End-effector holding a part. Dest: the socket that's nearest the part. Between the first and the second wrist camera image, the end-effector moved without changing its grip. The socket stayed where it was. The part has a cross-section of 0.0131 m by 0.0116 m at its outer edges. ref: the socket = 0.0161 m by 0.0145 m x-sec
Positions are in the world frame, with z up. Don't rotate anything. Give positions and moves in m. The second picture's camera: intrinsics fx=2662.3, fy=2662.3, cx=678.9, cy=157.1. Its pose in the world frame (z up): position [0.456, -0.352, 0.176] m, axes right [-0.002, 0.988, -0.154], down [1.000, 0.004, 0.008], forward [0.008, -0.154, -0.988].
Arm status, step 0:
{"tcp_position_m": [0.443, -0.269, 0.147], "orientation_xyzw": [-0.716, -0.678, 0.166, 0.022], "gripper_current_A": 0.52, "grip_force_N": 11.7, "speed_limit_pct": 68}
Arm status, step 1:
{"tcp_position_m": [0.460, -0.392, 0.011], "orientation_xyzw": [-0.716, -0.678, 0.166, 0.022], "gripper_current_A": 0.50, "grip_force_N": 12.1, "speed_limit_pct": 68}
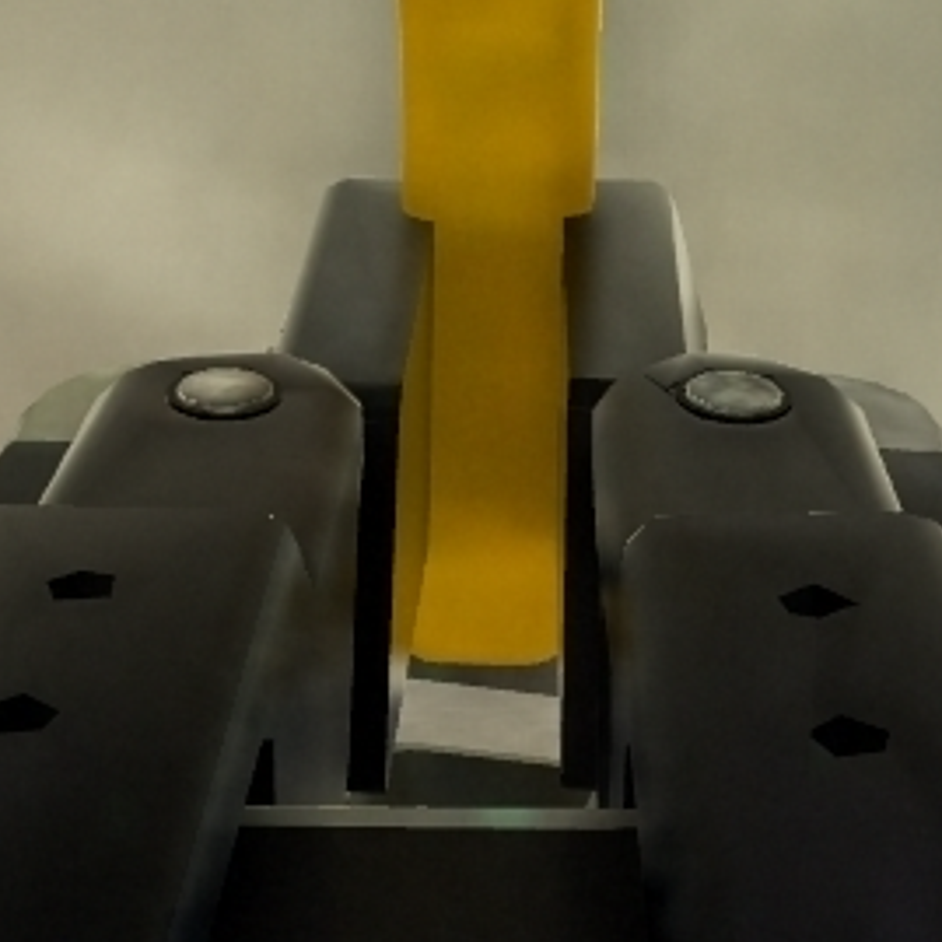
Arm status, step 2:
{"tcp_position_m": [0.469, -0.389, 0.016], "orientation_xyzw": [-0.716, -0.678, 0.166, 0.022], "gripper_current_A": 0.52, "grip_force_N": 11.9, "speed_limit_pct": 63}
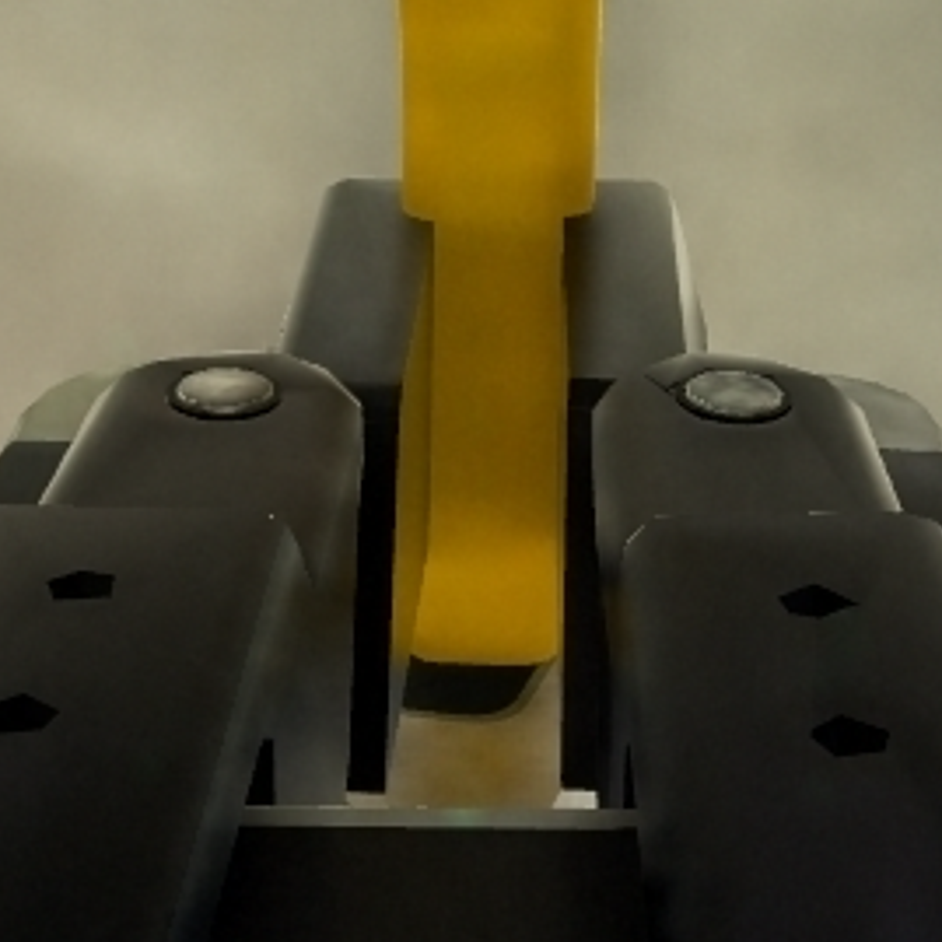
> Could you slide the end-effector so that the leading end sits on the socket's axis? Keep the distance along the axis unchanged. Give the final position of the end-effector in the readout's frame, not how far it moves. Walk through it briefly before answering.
Now at [0.469, -0.389, 0.016]
Move by [0.000, -0.004, 0.002]
x: 0.469 + 0.000 = 0.469
y: -0.389 - 0.004 = -0.393
z: 0.016 + 0.002 = 0.018
Answer: [0.469, -0.393, 0.018]

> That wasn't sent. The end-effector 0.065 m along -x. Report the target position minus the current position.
[-0.065, 0.000, 0.000]
